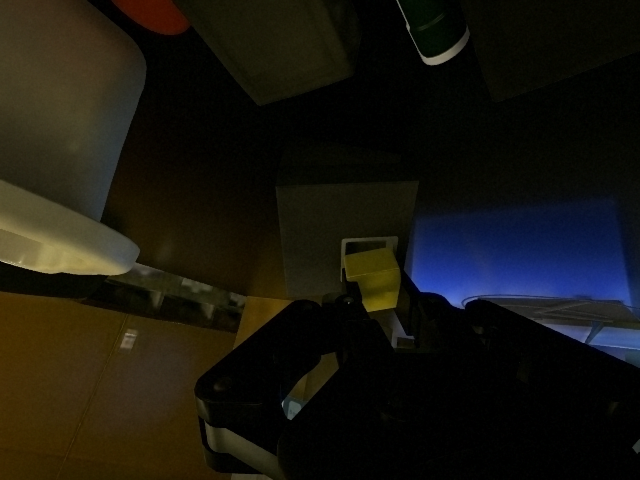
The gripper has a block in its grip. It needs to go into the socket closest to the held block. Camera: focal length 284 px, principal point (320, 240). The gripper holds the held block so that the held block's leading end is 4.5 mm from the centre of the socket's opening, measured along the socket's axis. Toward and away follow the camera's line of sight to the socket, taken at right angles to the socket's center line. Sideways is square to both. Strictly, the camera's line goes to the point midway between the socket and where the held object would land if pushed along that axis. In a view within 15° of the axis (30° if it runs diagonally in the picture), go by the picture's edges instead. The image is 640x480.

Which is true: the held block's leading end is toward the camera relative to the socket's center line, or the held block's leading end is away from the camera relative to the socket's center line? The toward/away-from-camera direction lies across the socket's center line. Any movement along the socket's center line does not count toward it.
Away
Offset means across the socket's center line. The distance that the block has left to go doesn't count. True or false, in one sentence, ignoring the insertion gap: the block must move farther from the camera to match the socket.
False, it must not move farther from the camera.
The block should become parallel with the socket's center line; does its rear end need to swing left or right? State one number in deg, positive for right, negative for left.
2.9
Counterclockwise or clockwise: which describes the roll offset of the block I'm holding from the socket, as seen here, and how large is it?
Counterclockwise, 11.8°.
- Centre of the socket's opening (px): (368, 260)
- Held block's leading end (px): (369, 268)
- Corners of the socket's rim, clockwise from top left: (345, 242), (394, 239), (388, 277), (344, 279)
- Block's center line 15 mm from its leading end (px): (374, 284)
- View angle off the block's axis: 37.9 degrees
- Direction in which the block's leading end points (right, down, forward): [-0.01, -0.51, 0.86]
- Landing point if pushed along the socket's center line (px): (368, 264)
